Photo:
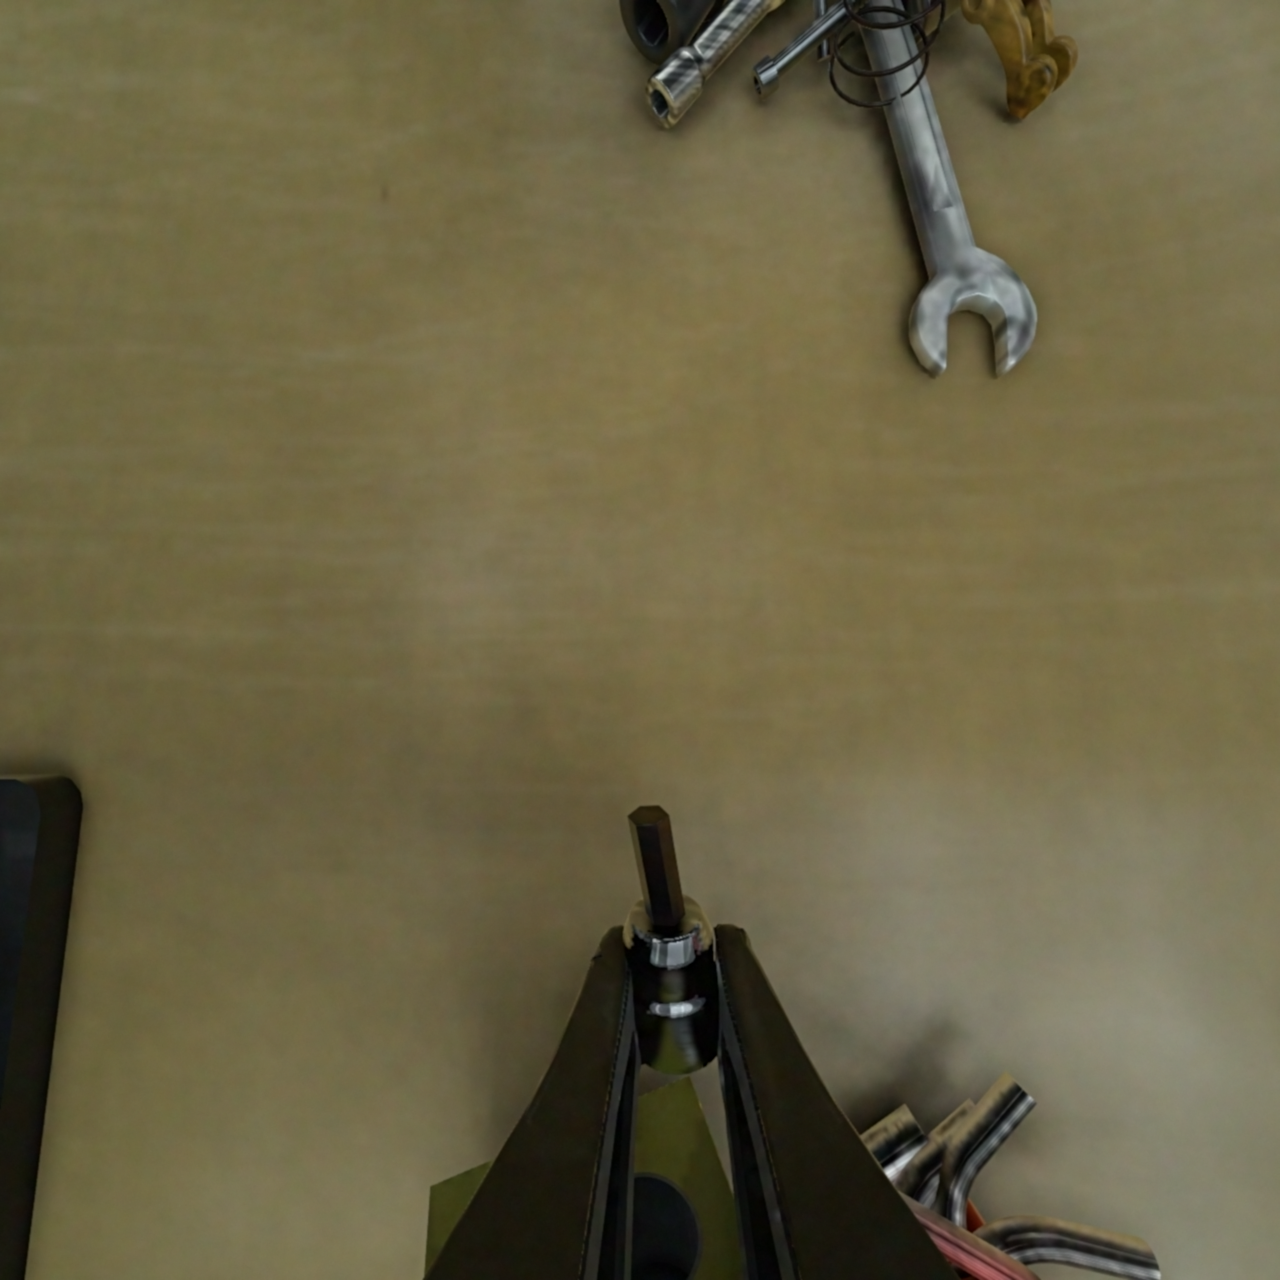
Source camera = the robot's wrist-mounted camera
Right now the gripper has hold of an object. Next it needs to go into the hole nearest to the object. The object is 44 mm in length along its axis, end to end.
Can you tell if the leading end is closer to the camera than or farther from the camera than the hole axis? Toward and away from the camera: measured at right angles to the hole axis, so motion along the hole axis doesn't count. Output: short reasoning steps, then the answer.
Leading end at [675, 1032], hole at [646, 1232]
Gap along the axis ≈ 29.0 mm
Pushed straight in, it lands at [690, 1143]
Its miss has a component of 74.1 px farther from the camera
Scale that way ≈ 7.28 px/mm
Offset = 74.1 / 7.28 = 10.2 mm
Final answer: farther
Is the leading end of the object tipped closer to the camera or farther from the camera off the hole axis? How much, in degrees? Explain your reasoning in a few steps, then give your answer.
Leading end at [675, 1032]
30 mm back along its center line: [659, 890]
If it were straight, that would be at [656, 892]
The difference has a component of 1.4 px farther from the camera
At about 4.97 px/mm, that's 1.4 / 4.97 = 0.3 mm
Its rear end leans asin(0.3 / 30) = 1° that way, so its leading end points closer to the camera
Final answer: closer, 1 degree
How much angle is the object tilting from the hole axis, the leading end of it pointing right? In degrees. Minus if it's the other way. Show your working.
Leading end at [675, 1032]
30 mm back along its center line: [659, 890]
If it were straight, that would be at [656, 892]
The difference has a component of 3.6 px right
At about 6.52 px/mm, that's 3.6 / 6.52 = 0.6 mm
Its rear end leans asin(0.6 / 30) = 1° that way, so its leading end points left
Final answer: -1
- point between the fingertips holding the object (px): [673, 950]
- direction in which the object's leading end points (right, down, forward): [0.10, 0.95, 0.29]
